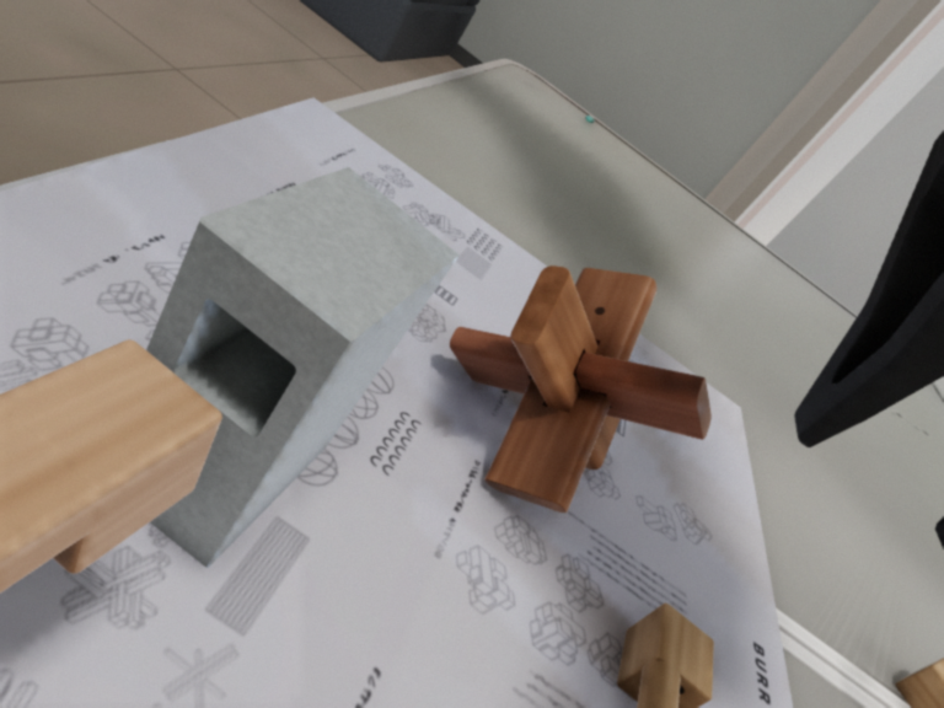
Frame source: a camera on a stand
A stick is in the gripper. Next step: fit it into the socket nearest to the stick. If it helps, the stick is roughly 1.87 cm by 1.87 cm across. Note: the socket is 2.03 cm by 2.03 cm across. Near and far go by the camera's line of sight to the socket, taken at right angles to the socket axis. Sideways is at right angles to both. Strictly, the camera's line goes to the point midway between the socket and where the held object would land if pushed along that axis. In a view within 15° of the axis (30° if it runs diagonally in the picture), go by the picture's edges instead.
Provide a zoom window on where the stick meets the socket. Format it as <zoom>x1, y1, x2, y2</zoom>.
<zoom>0, 120, 520, 640</zoom>
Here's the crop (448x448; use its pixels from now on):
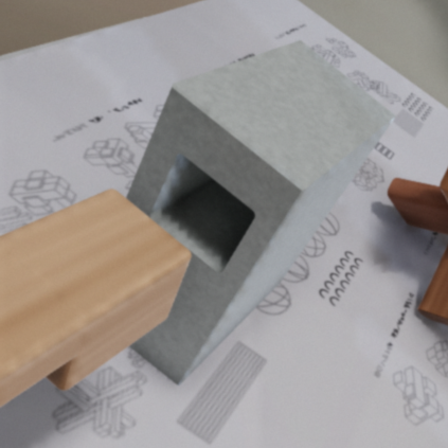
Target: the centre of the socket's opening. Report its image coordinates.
[200, 215]
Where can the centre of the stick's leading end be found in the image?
[142, 254]
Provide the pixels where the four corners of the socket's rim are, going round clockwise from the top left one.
[178, 151], [257, 213], [220, 274], [148, 217]
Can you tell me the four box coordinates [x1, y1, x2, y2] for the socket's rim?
[148, 151, 257, 274]
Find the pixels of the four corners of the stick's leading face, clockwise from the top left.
[113, 183], [196, 251], [169, 319], [95, 256]
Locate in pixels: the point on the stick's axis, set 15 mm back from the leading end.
[66, 298]
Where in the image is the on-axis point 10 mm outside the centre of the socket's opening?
[168, 237]
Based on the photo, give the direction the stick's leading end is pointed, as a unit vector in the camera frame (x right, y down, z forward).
[0.41, -0.38, 0.83]
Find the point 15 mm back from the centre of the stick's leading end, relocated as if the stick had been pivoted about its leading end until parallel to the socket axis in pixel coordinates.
[72, 301]
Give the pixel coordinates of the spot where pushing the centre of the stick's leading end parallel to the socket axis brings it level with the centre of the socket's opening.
[215, 205]
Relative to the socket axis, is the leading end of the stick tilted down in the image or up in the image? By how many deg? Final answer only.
4° down
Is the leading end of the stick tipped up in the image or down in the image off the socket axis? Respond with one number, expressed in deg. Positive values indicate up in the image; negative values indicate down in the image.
-4
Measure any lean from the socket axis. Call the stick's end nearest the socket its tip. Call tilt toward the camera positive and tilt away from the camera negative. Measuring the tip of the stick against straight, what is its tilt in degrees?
+4°
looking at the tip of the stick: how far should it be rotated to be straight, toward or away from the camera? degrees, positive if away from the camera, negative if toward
+4°
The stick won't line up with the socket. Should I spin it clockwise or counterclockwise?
Spin it 4° clockwise.
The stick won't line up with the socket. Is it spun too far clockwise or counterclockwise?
It's spun 4° too far counterclockwise.
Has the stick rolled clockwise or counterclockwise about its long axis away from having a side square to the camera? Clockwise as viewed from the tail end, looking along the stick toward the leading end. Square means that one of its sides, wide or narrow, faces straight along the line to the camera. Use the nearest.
Counterclockwise
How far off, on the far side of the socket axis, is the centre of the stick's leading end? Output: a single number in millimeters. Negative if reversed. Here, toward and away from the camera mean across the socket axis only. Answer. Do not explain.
-5.2
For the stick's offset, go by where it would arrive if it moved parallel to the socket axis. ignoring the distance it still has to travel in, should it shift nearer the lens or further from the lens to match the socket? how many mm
further from the lens, 5.2 mm
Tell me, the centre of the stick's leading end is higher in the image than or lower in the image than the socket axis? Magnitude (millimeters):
0.1 mm higher
